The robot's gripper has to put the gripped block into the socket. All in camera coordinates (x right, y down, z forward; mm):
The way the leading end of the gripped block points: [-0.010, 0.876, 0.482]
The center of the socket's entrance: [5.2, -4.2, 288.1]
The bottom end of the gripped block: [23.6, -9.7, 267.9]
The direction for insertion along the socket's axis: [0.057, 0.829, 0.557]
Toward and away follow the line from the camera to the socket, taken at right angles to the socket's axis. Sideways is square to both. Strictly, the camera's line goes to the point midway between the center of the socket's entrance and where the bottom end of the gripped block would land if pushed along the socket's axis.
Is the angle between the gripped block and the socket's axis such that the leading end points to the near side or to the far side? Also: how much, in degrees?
5° to the near side
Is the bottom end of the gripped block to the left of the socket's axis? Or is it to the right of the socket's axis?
right
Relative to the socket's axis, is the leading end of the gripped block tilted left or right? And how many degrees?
4° left
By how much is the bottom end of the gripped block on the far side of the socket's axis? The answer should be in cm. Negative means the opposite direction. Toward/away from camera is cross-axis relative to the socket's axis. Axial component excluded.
-1.32
